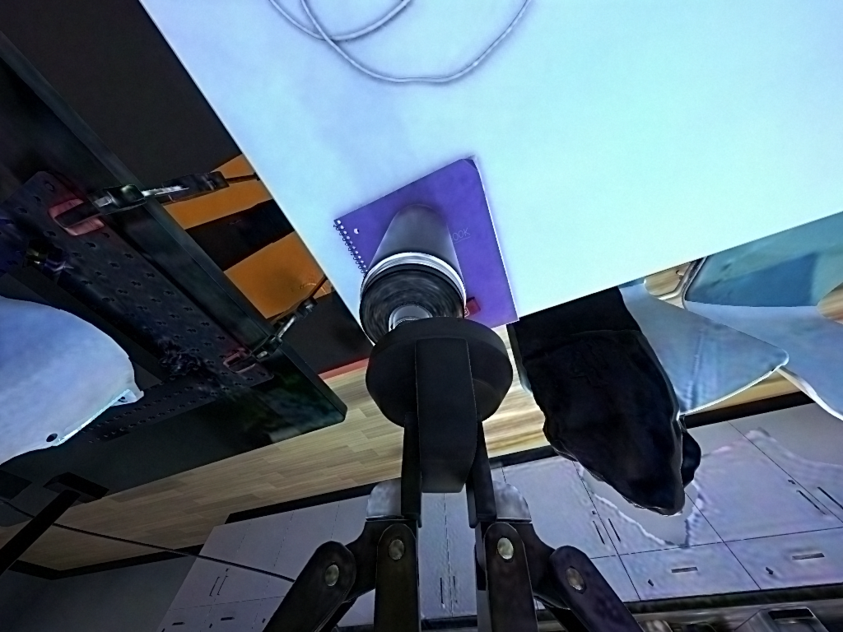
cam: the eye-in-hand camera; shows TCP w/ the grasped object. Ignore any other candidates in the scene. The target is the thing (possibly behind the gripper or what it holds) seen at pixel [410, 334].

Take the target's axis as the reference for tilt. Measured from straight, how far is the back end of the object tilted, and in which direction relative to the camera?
10°, away from the camera

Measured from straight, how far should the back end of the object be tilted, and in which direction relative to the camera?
10°, toward the camera

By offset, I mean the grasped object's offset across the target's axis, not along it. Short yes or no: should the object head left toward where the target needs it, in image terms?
Yes

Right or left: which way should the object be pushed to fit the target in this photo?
It should be pushed to the left.
